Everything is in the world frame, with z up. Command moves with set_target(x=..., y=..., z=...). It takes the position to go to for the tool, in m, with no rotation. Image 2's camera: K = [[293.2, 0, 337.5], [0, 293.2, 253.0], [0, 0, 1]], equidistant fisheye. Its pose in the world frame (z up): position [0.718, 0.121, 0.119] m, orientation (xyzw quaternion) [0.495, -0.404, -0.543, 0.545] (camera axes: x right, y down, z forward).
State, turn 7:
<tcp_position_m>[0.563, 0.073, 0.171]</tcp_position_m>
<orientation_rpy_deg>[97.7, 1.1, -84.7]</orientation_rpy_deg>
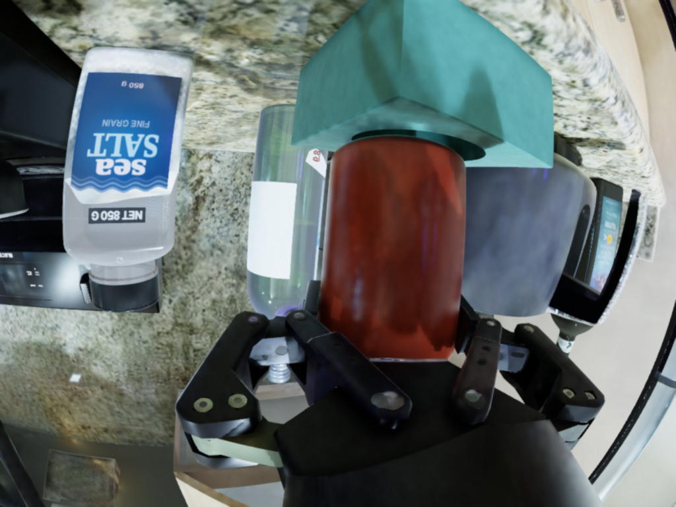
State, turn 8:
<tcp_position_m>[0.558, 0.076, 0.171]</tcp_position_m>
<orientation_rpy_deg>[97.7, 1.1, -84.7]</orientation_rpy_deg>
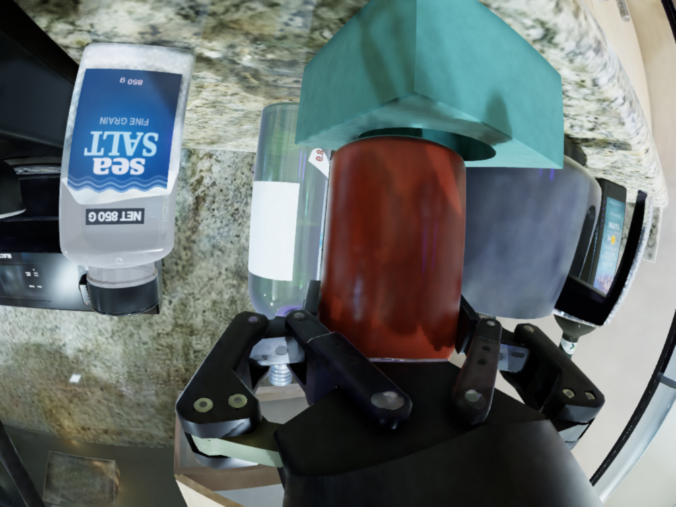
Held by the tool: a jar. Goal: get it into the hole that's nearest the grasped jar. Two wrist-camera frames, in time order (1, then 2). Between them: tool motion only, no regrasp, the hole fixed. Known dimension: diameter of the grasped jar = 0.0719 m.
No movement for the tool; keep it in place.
set_target(x=0.558, y=0.076, z=0.171)
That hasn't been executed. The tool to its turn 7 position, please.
set_target(x=0.563, y=0.073, z=0.171)
